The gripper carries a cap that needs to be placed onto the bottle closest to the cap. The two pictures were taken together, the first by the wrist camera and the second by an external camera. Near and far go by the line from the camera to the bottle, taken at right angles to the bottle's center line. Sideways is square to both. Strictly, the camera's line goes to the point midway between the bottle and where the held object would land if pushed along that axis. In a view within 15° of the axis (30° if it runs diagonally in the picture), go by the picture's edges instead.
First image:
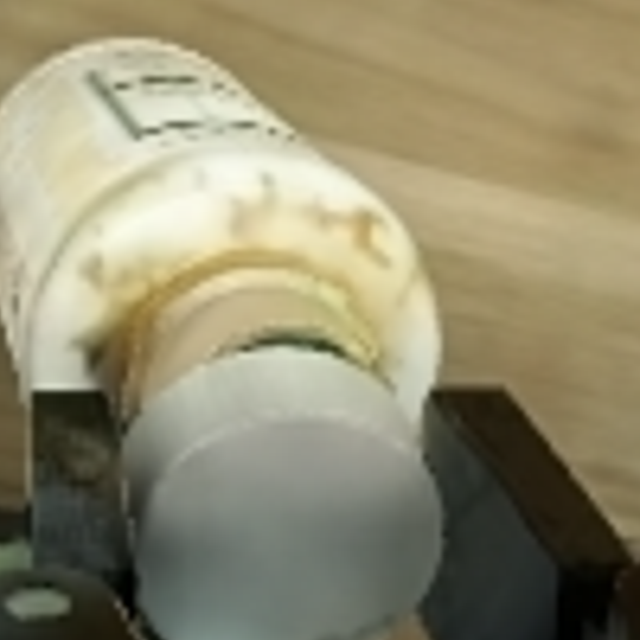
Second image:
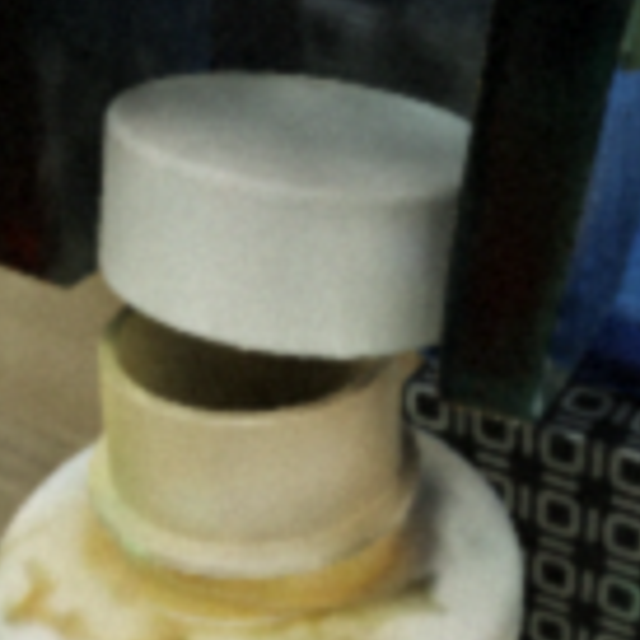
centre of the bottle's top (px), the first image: [283, 435]
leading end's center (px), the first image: [264, 483]
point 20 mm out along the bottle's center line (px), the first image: [342, 526]
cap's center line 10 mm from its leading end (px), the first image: [284, 545]
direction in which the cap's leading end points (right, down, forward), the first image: [-0.06, -0.50, 0.87]
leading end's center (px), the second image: [298, 275]
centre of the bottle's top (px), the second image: [250, 336]
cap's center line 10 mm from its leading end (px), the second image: [311, 141]
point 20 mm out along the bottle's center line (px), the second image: [235, 70]
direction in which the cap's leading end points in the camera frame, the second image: [-0.16, 0.89, 0.44]
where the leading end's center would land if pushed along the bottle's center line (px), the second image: [300, 326]
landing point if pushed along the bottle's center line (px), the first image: [253, 465]
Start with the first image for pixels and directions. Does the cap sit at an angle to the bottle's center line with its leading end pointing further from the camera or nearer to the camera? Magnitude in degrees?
nearer, 6°
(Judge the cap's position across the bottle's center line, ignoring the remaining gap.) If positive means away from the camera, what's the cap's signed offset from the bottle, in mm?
+1 mm
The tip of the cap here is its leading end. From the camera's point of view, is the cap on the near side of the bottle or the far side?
The far side.
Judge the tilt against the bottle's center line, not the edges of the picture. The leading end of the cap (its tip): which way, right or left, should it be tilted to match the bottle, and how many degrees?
Left, 7°
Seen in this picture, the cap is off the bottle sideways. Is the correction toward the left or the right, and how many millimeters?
Toward the right, 4 mm
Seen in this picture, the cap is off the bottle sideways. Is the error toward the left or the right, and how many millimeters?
Toward the left, 4 mm
